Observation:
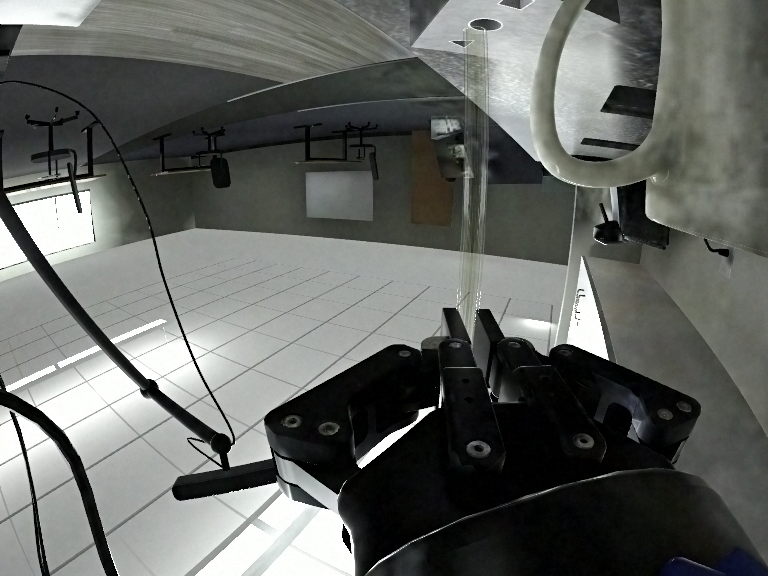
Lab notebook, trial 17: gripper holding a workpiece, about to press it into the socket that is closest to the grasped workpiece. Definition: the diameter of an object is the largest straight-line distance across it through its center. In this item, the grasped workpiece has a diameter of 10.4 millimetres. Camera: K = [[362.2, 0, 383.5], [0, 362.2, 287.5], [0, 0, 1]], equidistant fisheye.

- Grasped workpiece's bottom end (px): [475, 30]
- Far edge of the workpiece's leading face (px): [475, 34]
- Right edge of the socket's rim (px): [501, 25]
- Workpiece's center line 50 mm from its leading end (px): [476, 137]
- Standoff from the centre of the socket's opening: 3.0 mm
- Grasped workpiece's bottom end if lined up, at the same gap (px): [485, 30]
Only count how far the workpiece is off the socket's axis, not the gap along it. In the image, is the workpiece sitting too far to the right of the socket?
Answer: No
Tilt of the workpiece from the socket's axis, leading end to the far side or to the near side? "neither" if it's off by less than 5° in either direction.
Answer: neither
